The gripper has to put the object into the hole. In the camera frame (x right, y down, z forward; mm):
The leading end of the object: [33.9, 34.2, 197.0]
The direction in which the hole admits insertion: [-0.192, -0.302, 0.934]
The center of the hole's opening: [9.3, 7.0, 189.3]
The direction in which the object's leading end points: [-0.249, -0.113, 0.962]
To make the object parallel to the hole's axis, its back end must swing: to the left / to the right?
Left
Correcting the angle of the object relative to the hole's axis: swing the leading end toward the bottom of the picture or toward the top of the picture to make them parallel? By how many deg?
Up, 10.9 degrees
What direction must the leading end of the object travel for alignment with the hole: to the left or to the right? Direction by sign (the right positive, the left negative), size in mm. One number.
-23.9
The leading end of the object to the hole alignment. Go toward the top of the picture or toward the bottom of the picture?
Up
